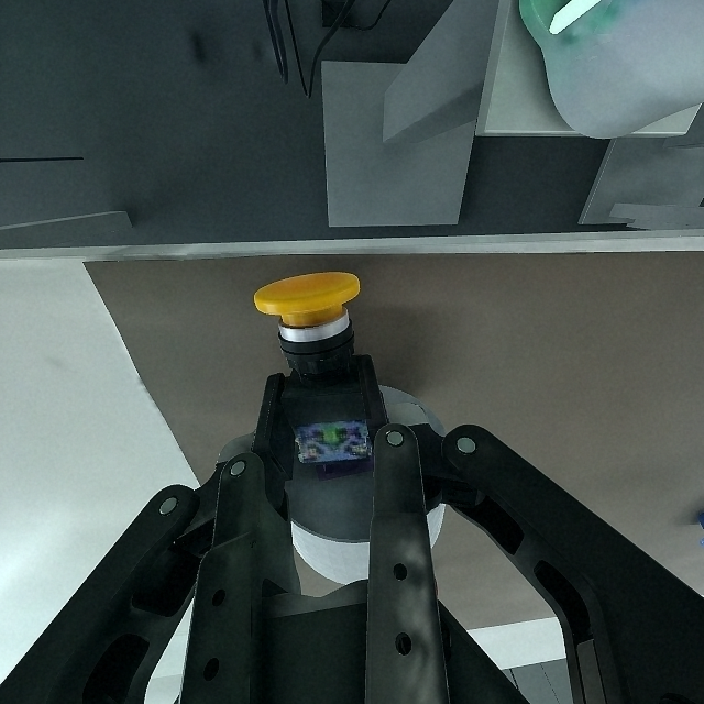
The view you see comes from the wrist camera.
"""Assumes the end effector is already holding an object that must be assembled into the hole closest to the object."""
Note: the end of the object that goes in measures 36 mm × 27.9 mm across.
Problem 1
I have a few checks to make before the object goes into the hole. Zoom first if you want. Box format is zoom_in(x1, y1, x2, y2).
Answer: zoom_in(190, 250, 580, 640)
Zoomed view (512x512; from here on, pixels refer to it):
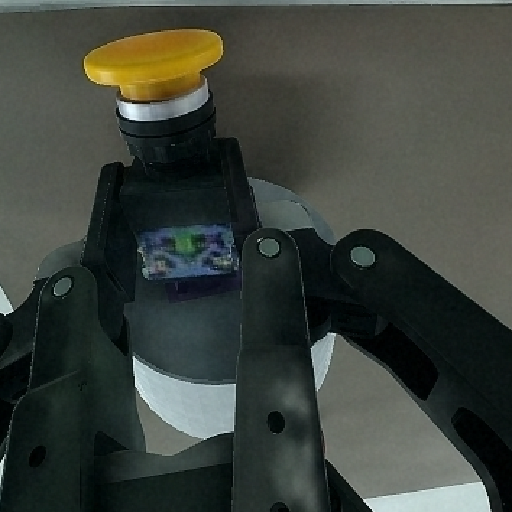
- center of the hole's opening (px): x=218, y=250
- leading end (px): x=195, y=250
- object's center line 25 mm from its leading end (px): x=184, y=196
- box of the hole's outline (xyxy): [167, 213, 279, 295]
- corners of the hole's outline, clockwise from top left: x=167, y=230, x=256, y=213, x=279, y=273, x=172, y=295
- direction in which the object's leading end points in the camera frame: [0.13, 0.88, 0.46]
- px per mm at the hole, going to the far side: 2.1
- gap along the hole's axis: 6.9 mm
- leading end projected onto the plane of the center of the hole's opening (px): x=197, y=262
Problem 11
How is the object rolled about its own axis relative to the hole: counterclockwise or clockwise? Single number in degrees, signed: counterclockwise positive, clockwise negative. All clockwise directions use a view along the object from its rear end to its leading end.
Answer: -10.2
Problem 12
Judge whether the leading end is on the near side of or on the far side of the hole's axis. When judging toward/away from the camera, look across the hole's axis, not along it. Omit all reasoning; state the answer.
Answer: near side
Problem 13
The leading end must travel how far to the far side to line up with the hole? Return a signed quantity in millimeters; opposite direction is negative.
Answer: 3.7
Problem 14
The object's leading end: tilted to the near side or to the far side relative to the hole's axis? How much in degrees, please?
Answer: 5.3° to the near side
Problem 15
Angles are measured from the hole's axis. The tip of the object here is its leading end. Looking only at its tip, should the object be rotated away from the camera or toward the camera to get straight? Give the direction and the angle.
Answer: Away from the camera, 5.3°
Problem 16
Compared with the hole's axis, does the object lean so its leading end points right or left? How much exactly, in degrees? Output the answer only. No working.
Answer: 1.5° right
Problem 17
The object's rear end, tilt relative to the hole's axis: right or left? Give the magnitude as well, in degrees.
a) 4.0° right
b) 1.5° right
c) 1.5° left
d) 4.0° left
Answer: c
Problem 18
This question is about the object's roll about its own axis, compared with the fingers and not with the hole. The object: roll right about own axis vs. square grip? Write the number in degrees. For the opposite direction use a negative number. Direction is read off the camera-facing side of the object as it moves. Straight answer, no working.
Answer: -4.4
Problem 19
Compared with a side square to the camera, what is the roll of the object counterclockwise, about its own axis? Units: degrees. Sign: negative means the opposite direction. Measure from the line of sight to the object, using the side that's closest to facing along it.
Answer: -12.4
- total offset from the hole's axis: 9.7 mm
